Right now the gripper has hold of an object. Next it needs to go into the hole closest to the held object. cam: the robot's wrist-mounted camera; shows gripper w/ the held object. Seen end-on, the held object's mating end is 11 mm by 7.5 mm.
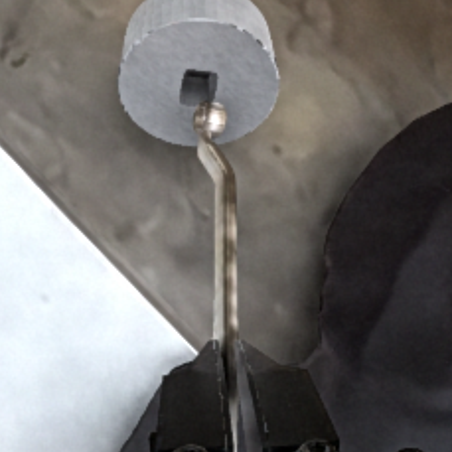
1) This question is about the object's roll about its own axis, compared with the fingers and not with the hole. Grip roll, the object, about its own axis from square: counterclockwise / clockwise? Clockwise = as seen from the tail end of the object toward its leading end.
Clockwise
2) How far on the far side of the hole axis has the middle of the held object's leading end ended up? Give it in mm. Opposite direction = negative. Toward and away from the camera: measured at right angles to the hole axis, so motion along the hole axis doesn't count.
-0.2
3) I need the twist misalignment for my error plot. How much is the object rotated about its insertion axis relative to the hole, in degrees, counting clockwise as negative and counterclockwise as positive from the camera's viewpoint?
-16°
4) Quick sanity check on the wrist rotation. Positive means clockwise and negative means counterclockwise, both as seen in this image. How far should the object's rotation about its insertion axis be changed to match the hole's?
-16°
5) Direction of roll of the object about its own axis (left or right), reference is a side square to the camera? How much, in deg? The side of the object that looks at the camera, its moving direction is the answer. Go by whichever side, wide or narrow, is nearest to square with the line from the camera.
27° right
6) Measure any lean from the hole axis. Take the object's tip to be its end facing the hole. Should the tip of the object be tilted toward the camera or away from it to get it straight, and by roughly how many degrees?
Away from the camera, 16°
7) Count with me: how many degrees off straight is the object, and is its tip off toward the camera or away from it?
16 degrees, toward the camera.
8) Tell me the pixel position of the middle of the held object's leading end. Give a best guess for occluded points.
(207, 104)
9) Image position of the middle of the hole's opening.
(198, 89)
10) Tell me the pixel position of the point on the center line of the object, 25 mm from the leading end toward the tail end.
(209, 173)
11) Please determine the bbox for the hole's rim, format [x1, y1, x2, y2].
[177, 68, 220, 108]
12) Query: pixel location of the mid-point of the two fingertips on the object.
(225, 347)
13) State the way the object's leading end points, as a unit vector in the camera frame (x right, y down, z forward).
[0.01, -0.97, 0.25]
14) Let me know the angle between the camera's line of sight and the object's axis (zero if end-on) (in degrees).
54
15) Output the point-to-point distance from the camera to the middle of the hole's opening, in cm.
17.1 cm
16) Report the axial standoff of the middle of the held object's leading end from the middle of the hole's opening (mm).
8.7
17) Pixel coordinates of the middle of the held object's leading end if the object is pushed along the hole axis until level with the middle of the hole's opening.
(207, 88)
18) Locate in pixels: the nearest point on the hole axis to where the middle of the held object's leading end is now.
(198, 105)
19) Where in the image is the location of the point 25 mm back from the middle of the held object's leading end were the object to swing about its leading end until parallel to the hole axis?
(209, 158)
